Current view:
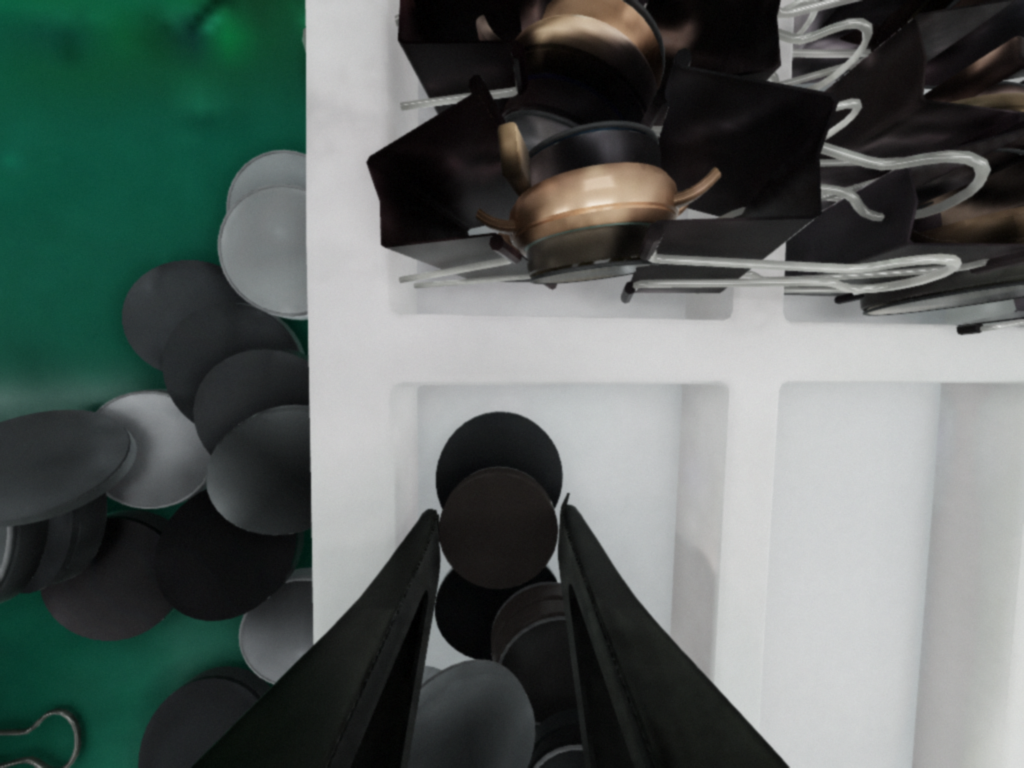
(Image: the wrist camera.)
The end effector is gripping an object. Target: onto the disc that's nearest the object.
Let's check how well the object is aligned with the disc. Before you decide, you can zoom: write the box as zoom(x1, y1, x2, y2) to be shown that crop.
zoom(280, 310, 660, 690)
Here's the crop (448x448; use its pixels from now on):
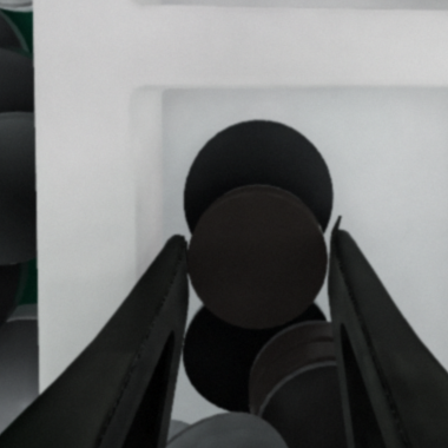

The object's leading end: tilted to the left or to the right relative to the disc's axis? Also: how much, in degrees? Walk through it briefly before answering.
Leading end at [258, 248]
10 mm back along its center line: [257, 268]
If it were straight, that would be at [260, 267]
The difference has a component of 3.6 px to the left
At about 4.28 px/mm, that's 3.6 / 4.28 = 0.8 mm
Its back end leans asin(0.8 / 10) = 5° that way, so its leading end points to the right
Answer: right, 5°

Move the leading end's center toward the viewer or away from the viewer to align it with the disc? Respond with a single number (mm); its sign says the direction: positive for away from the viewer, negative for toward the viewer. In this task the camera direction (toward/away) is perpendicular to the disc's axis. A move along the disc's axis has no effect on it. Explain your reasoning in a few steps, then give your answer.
Leading end at [258, 248], disc at [260, 198]
Gap along the axis ≈ 2.3 mm
Pushed straight on, it lands at [257, 244]
Its miss has a component of 44.4 px away from the viewer
Scale that way ≈ 3.68 px/mm
Offset = 44.4 / 3.68 = 12.1 mm
Answer: -12.1

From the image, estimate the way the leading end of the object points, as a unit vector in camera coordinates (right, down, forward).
[-0.01, -0.05, 1.00]
